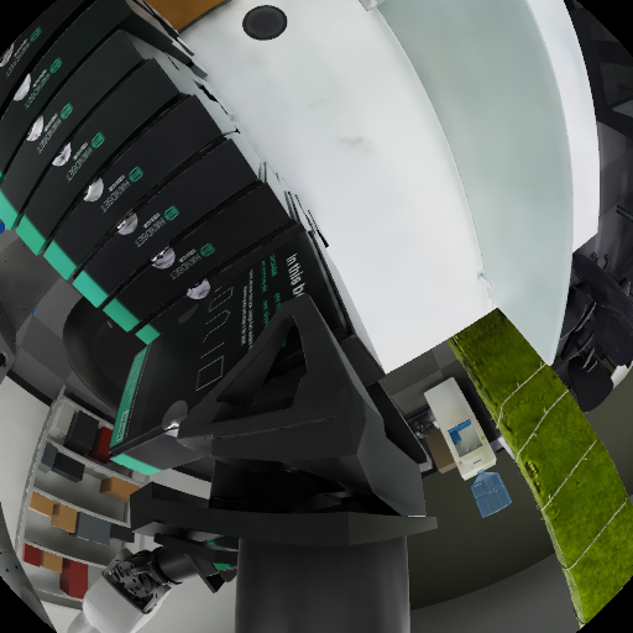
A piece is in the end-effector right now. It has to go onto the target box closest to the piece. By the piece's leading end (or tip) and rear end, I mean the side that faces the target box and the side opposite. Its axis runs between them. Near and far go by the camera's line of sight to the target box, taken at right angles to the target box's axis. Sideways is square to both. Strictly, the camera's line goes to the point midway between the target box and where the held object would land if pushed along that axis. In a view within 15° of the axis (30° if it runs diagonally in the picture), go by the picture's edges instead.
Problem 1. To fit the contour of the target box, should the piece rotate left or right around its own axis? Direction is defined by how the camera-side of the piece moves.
Right
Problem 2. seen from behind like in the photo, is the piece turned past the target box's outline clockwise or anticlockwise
anticlockwise
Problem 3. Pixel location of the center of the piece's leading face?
[218, 315]
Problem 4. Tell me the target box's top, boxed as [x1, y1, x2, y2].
[138, 227, 319, 351]
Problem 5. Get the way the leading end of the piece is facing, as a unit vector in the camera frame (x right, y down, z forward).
[-0.18, -0.63, 0.76]
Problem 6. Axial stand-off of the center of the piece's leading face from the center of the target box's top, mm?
25.5 mm
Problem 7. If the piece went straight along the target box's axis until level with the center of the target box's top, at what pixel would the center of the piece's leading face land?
[221, 297]
